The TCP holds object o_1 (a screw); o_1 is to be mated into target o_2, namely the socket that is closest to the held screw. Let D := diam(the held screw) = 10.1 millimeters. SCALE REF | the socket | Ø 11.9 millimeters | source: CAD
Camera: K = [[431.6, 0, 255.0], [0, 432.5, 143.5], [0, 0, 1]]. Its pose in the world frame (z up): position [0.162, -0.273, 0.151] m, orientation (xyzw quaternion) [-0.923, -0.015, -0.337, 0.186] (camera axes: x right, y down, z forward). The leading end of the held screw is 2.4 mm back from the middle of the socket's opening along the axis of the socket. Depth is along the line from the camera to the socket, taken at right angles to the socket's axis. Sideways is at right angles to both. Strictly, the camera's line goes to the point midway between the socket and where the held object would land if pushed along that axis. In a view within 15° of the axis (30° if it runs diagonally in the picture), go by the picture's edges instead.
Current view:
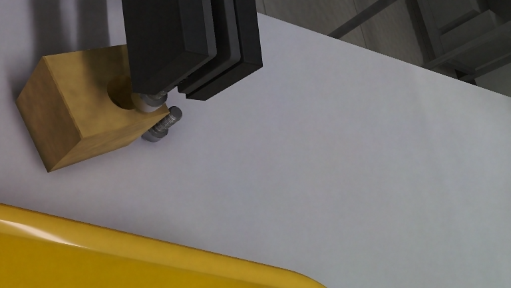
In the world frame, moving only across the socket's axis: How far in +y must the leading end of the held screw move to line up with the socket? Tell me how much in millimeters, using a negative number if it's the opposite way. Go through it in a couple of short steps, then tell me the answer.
Move down in the image ≈ -5.4 mm, along [0.78, -0.62, 0.00]
Move away from the camera ≈ -2.0 mm, along [0.62, 0.78, 0.00]
y: -5.4 × -0.62 + -2.0 × 0.78 = 1.8 mm
So: 1.8
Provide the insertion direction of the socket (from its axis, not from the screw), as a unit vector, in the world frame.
[0.00, 0.00, -1.00]
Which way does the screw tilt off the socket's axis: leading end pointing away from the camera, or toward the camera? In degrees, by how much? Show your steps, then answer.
If it were straight, the screw would be seen about 37° from end-on
It's seen about 34° from end-on
Its back end leans 37 - 34 = 3° toward the camera, so its leading end points away from the camera
So: Away, 3°
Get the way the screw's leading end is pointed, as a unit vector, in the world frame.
[0.01, 0.07, -1.00]
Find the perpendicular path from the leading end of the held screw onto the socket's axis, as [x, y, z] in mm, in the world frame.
[-5.4, 1.8, 0.0]
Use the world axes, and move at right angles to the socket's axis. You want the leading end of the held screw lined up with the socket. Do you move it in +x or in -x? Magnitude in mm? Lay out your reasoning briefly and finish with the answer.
Move down in the image ≈ -5.4 mm, along [0.78, -0.62, 0.00]
Move away from the camera ≈ -2.0 mm, along [0.62, 0.78, 0.00]
x: -5.4 × 0.78 + -2.0 × 0.62 = -5.5 mm
So: -x, 5.5 mm
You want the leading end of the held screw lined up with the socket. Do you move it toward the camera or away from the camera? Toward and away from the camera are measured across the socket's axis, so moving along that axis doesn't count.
Toward
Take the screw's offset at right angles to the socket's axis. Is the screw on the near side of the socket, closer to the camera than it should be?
No
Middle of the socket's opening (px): (125, 92)
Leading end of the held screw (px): (144, 97)
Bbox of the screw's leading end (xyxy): [129, 83, 159, 112]
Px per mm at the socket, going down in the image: 3.3
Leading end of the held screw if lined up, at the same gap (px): (128, 89)
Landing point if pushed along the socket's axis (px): (141, 101)
